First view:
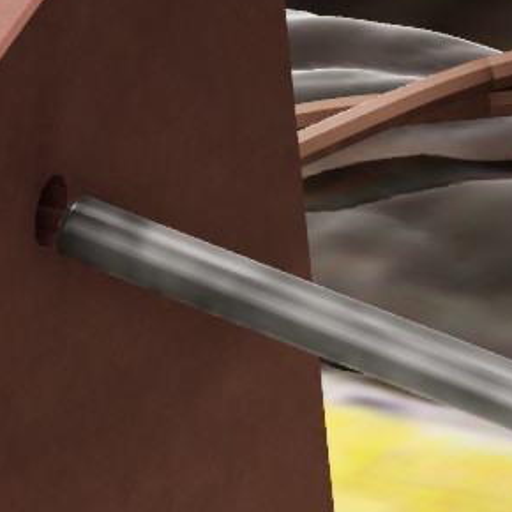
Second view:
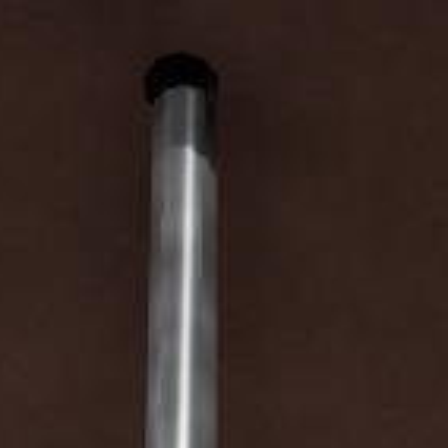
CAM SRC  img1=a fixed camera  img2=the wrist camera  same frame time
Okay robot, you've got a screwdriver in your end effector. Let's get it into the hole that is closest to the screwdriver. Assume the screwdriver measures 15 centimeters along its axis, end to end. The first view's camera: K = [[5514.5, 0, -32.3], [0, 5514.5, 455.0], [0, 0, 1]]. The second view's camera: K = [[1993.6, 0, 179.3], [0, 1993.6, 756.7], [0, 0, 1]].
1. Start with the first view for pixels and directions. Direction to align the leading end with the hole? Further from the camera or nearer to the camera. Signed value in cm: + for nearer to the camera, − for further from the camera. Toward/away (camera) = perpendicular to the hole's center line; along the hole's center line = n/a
+0.06
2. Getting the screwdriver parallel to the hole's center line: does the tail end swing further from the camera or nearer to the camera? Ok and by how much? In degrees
7 deg nearer
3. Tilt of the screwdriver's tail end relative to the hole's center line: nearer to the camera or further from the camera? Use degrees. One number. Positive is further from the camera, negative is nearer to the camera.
+7
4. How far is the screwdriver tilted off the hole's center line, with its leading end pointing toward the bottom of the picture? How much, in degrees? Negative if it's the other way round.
-9
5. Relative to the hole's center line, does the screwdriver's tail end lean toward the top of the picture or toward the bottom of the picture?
Down
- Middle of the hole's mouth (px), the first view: [51, 211]
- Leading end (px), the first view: [66, 222]
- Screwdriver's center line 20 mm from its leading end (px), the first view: [294, 311]
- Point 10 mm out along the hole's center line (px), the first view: [165, 235]
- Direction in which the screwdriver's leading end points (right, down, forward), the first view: [-0.89, -0.36, 0.27]
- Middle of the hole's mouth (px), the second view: [181, 87]
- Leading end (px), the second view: [184, 105]
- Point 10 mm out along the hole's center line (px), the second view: [174, 160]
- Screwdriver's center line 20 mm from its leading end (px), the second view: [183, 299]
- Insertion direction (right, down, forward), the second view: [0.05, -0.77, 0.64]
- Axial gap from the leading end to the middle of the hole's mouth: 0.13 cm
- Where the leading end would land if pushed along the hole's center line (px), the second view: [185, 97]
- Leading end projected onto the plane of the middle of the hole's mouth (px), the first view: [52, 220]
